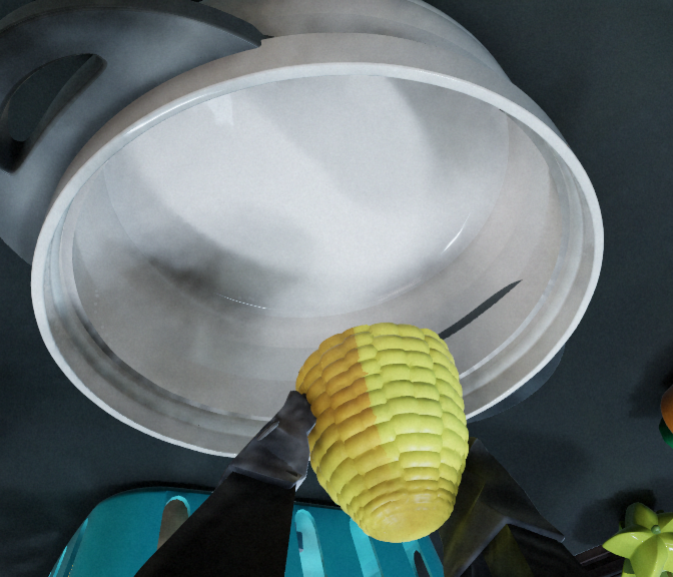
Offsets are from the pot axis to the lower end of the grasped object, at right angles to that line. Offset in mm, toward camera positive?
-17.6 mm
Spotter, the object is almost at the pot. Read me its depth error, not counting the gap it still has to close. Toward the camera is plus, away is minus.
-17.6 mm
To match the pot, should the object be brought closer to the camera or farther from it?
Closer
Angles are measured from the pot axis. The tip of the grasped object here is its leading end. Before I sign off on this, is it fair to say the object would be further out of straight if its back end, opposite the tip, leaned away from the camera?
No
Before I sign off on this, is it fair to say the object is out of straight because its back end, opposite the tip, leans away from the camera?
No
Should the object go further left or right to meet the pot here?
left
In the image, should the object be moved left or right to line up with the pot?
Left
